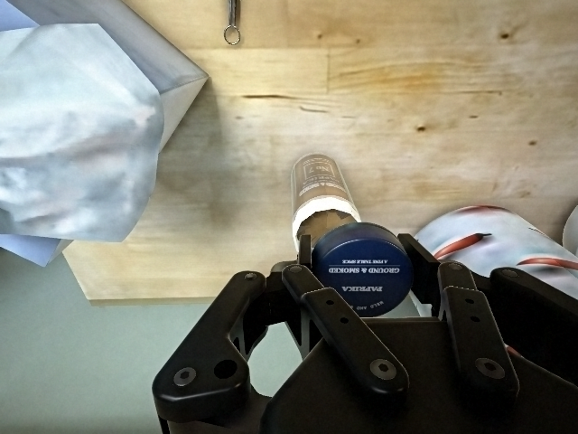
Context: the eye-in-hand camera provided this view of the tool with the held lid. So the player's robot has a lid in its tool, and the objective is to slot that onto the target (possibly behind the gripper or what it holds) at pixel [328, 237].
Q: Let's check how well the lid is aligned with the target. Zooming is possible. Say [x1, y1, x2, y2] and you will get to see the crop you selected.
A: [230, 140, 420, 330]
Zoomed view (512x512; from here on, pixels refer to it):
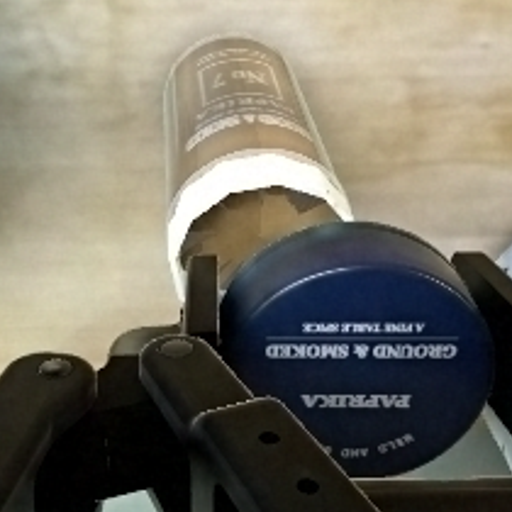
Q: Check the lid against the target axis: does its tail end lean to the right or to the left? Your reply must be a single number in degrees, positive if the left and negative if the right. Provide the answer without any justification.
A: 1
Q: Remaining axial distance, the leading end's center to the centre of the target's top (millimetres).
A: 29.0 mm
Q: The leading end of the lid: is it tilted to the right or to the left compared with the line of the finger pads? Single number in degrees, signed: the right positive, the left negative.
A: 1
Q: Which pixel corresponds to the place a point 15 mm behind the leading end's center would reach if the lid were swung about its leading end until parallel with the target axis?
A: (358, 386)
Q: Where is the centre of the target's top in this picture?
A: (265, 263)
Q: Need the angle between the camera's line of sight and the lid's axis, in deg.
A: 36°
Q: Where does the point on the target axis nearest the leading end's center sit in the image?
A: (284, 344)
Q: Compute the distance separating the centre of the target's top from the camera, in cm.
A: 18.6 cm
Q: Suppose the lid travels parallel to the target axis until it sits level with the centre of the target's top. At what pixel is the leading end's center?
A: (314, 254)
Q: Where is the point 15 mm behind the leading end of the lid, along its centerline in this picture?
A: (356, 380)
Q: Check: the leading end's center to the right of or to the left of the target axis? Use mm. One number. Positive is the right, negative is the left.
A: 11.6
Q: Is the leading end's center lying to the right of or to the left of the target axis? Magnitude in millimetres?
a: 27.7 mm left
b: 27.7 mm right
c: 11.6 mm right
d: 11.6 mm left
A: c
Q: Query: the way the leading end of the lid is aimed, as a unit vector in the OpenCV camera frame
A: [0.03, -0.42, 0.91]
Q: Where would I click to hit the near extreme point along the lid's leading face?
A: (312, 225)
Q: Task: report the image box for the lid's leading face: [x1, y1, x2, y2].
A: [215, 220, 471, 433]
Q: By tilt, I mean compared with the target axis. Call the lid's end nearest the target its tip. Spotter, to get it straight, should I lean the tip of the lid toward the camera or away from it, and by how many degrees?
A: Toward the camera, 7°
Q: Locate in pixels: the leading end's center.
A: (341, 334)
